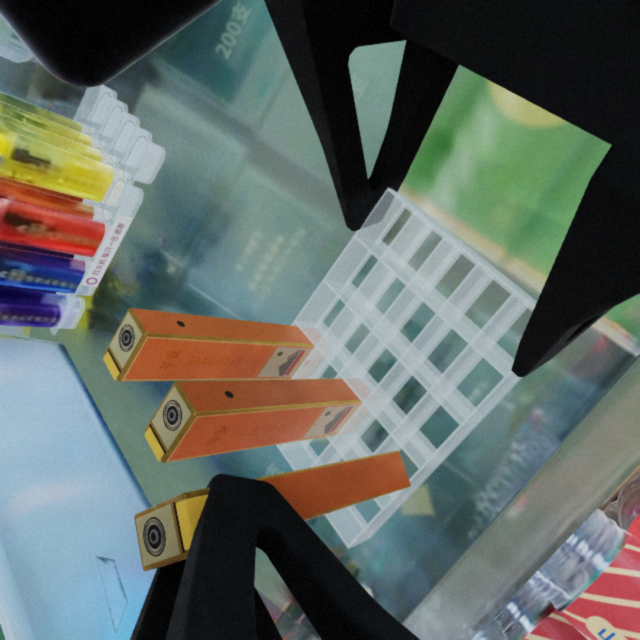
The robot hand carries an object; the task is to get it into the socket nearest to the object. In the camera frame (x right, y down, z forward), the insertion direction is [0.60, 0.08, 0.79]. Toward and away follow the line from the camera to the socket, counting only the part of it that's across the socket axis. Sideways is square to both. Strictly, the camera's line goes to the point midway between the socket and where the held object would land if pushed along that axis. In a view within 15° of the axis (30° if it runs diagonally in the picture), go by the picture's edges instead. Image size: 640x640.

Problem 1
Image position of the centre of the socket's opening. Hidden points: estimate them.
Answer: [386, 472]
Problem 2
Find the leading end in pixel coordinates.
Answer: [383, 475]
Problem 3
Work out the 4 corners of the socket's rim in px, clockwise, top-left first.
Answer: [390, 436], [418, 469], [382, 507], [357, 475]
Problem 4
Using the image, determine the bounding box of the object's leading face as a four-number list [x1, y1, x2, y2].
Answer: [356, 449, 412, 501]
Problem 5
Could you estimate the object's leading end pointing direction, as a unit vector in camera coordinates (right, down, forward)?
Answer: [0.62, 0.09, 0.78]
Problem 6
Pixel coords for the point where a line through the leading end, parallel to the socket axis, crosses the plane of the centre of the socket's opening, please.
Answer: [386, 474]
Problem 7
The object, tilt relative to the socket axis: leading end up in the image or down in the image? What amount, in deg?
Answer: down, 1.2°
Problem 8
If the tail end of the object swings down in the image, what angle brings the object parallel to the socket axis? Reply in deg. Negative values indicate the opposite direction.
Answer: 1.2
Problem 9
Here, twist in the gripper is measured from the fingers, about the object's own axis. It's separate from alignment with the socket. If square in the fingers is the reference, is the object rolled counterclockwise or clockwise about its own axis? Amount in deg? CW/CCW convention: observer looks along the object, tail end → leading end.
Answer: clockwise, 24.6°
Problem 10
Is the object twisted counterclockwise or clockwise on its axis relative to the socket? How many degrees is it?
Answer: clockwise, 23.7°
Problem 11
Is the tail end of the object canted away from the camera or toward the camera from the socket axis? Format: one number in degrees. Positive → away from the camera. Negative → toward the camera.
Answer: 0.8
